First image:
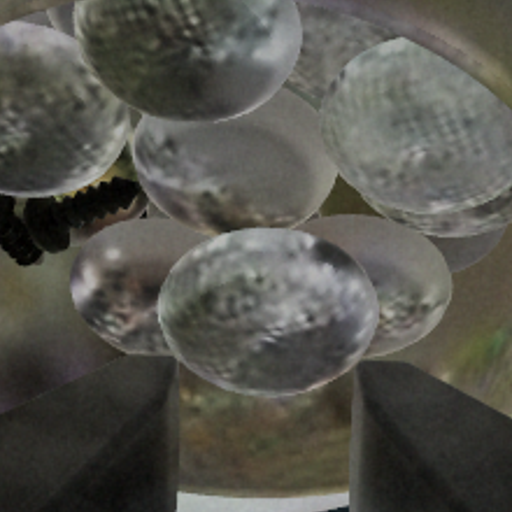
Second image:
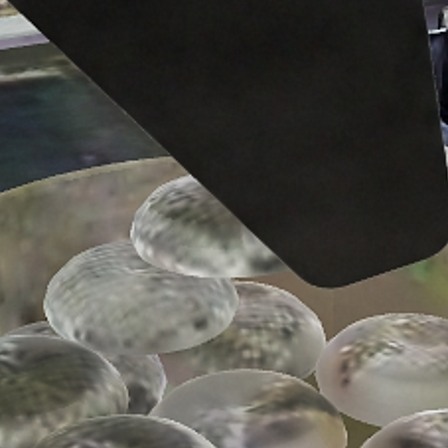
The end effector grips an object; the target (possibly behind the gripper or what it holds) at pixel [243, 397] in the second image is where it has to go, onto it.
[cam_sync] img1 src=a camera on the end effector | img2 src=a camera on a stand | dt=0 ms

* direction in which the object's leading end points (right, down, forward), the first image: [0.06, -0.78, 0.63]
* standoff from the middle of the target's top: 11.1 mm
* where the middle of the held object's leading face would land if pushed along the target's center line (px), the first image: (281, 192)

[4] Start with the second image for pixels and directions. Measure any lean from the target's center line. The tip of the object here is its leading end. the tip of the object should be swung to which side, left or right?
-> left

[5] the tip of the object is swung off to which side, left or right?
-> right
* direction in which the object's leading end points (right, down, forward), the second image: [0.01, 0.89, 0.46]
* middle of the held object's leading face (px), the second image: (237, 240)

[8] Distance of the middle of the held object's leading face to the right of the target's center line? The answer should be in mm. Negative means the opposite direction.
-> -0.1
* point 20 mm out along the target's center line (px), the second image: (236, 147)
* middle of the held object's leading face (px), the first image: (268, 303)

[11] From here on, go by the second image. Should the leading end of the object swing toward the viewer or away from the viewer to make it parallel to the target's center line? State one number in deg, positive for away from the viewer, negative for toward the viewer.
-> 4

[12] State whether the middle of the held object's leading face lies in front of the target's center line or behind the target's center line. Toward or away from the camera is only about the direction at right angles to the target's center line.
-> behind

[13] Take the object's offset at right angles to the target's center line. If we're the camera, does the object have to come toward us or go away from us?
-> toward us
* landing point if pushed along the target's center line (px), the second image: (241, 372)
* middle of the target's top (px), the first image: (230, 191)
